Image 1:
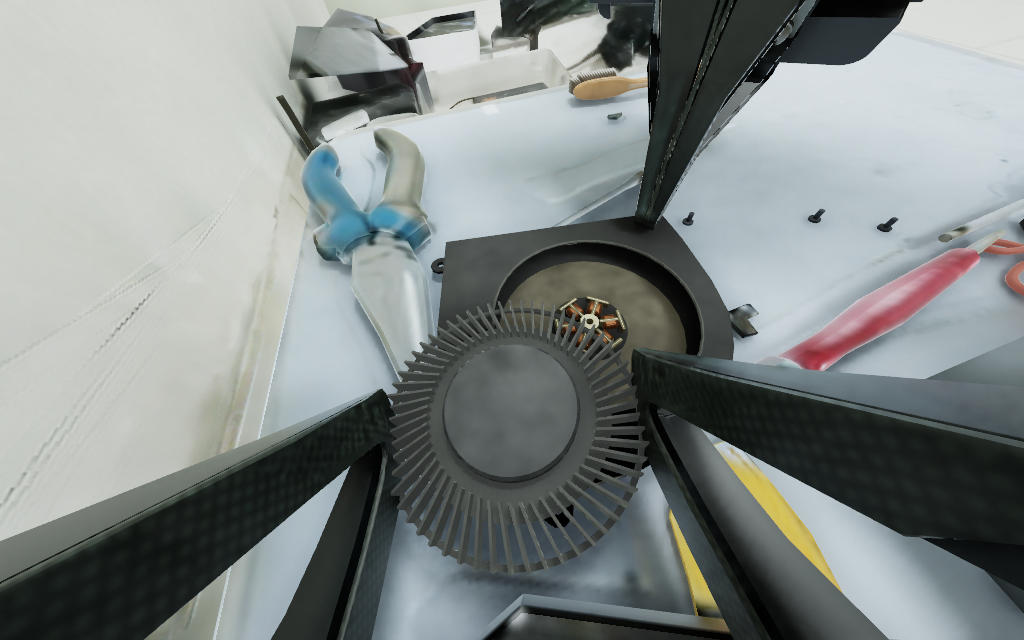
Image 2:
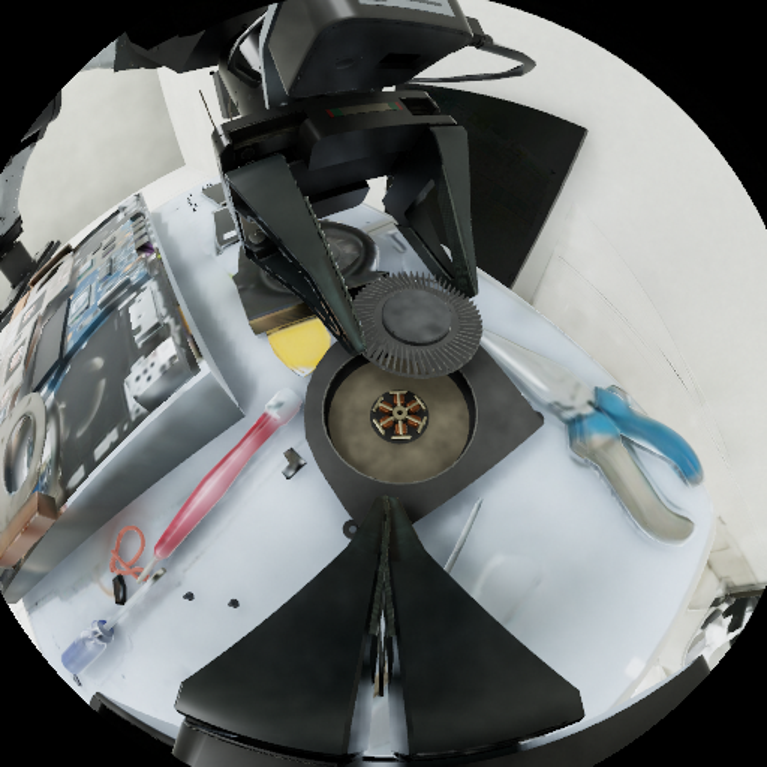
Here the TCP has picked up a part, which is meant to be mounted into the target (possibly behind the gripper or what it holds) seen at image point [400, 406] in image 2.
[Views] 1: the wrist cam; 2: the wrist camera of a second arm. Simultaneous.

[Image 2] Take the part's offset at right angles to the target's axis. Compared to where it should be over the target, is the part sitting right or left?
right

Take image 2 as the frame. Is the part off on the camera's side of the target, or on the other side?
the other side

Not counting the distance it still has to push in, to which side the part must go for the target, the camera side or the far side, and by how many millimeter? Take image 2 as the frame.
To the camera side, 39.7 mm.
